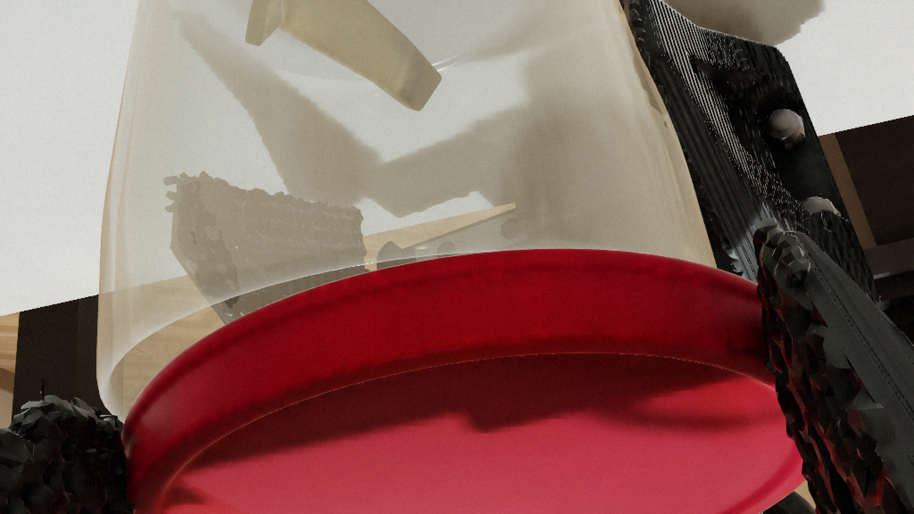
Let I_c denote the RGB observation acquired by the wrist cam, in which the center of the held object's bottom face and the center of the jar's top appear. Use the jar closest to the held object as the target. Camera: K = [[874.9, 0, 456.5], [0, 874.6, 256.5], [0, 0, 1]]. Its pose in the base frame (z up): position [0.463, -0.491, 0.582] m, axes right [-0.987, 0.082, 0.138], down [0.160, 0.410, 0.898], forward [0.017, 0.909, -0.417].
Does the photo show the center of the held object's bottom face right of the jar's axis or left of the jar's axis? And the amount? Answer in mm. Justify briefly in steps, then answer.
Leading end at x=477, y=443, jar at x=423, y=382
Gap along the axis ≈ 10.1 mm
Pushed straight on, it lands at x=468, y=377
Its miss has a component of 45.0 px right
Scale that way ≈ 6.57 px/mm
Offset = 45.0 / 6.57 = 6.8 mm
So: 6.8 mm right

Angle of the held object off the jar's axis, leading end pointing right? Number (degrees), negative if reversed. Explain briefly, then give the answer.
Leading end at x=477, y=443
10 mm back along its center line: x=487, y=509
If it were straight, that would be at x=488, y=512
The difference has a component of 1.1 px left
At about 7.02 px/mm, that's 1.1 / 7.02 = 0.2 mm
Its rear end leans asin(0.2 / 10) = 1° that way, so its leading end points right
So: 1

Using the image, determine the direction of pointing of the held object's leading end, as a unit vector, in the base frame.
[-0.01, 0.18, -0.98]

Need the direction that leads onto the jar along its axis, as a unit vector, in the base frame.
[0.00, 0.00, -1.00]

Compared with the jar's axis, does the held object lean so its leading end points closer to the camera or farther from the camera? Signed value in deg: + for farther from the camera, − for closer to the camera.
10

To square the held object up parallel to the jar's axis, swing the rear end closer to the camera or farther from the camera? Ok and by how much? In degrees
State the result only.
10° farther
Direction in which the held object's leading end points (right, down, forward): [-0.12, -0.81, 0.57]
